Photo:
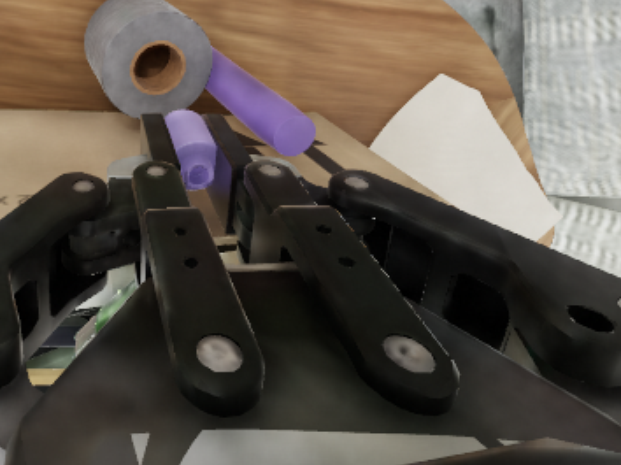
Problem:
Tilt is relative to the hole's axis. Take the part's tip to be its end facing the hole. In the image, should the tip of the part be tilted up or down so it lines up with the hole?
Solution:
down
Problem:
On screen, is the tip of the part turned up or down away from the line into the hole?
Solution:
up
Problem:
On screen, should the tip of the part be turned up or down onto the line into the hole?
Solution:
down
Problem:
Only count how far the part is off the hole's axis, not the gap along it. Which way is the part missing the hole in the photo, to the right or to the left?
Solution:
It's missing it to the left.
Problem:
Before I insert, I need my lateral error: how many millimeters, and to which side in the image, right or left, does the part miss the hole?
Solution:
6.1 mm, left
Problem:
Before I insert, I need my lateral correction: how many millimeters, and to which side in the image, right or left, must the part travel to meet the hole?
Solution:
6.1 mm, right
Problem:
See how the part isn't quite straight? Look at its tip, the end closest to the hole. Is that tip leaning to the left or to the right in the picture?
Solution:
Right
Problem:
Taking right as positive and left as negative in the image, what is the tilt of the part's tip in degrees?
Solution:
9°
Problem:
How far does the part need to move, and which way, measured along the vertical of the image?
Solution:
4.8 mm toward the top
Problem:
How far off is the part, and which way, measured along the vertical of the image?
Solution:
4.8 mm toward the bottom
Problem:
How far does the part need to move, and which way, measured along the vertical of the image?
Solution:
4.8 mm toward the top
